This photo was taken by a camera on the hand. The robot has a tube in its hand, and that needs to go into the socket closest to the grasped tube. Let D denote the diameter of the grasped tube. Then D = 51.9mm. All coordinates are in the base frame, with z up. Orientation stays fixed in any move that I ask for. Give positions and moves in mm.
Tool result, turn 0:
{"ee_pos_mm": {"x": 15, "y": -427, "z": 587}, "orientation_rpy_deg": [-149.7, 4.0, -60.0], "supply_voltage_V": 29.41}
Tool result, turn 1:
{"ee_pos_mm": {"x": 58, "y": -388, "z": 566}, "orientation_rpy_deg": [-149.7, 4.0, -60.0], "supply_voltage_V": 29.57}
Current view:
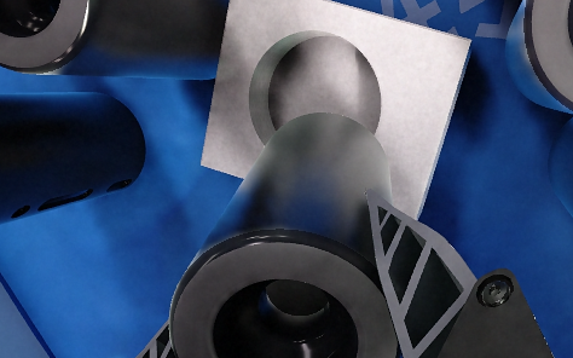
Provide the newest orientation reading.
[-149.7, 4.0, -60.0]
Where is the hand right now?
{"x": 58, "y": -388, "z": 566}
